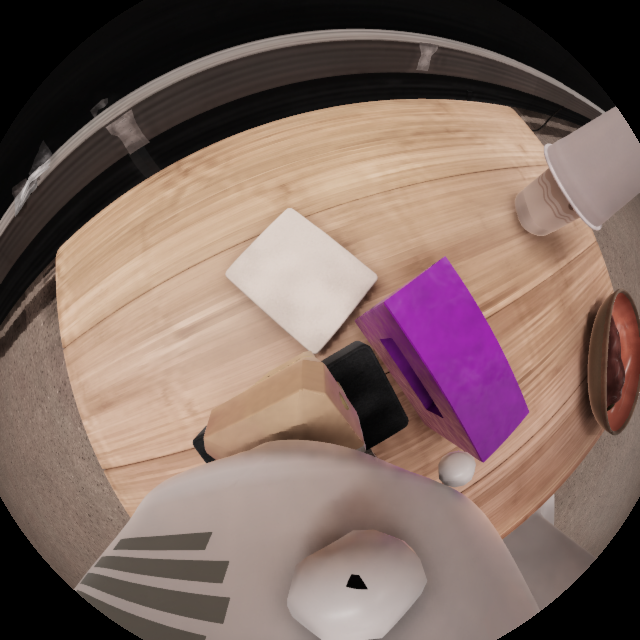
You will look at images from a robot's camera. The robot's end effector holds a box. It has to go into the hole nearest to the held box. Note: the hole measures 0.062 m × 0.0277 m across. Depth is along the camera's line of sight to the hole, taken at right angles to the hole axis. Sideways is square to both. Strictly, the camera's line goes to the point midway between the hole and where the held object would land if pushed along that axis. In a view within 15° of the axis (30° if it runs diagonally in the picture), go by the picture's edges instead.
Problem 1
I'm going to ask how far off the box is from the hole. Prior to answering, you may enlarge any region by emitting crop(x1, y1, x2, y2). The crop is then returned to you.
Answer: crop(320, 300, 480, 460)
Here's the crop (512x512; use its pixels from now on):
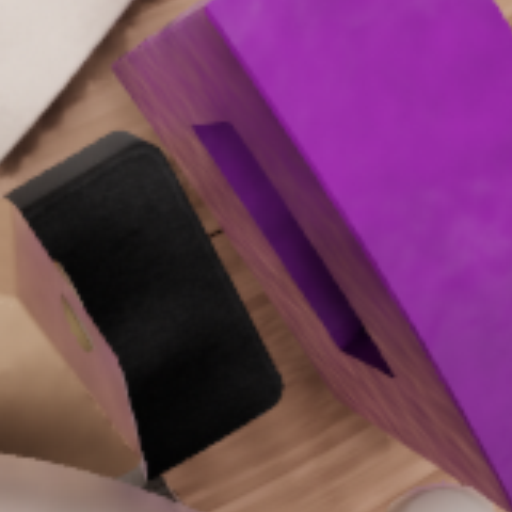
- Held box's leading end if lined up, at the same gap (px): [239, 292]
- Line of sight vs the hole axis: 76°

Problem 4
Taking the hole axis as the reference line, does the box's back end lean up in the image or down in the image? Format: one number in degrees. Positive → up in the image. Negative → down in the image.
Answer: 5

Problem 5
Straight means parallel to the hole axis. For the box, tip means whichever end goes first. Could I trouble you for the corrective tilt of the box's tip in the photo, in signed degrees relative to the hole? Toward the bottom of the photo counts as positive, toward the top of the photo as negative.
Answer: -5°
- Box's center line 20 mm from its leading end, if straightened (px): [129, 317]

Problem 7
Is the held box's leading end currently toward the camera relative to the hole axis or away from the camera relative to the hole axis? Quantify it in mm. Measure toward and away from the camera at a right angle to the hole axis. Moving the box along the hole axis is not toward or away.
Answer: Unclear from this view: somewhere between 2 mm toward and 10 mm away. A closer look or another angle would help.

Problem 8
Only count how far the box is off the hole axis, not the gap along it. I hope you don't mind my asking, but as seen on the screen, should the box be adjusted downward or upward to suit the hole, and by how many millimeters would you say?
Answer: Downward, 9 mm

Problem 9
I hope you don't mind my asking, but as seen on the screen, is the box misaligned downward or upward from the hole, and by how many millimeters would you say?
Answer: Upward, 9 mm
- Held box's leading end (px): [210, 256]

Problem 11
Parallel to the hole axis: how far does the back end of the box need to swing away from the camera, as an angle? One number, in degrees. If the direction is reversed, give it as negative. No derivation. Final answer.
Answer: -1

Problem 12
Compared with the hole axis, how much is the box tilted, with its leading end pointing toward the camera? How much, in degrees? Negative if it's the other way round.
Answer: 1
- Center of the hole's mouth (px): [293, 250]

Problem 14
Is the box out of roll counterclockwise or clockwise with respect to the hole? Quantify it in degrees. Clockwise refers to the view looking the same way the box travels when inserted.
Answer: Clockwise, 6°

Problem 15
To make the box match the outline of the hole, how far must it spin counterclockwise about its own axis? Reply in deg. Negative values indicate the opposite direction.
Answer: 6
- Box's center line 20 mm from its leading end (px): [124, 309]
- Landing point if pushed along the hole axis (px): [263, 214]
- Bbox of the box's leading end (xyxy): [128, 126, 292, 390]
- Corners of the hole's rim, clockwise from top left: [189, 125], [230, 120], [397, 380], [338, 349]

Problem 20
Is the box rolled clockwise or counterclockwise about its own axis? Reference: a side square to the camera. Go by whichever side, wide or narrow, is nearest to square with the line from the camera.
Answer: Clockwise
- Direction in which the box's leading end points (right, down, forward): [0.86, -0.50, 0.03]
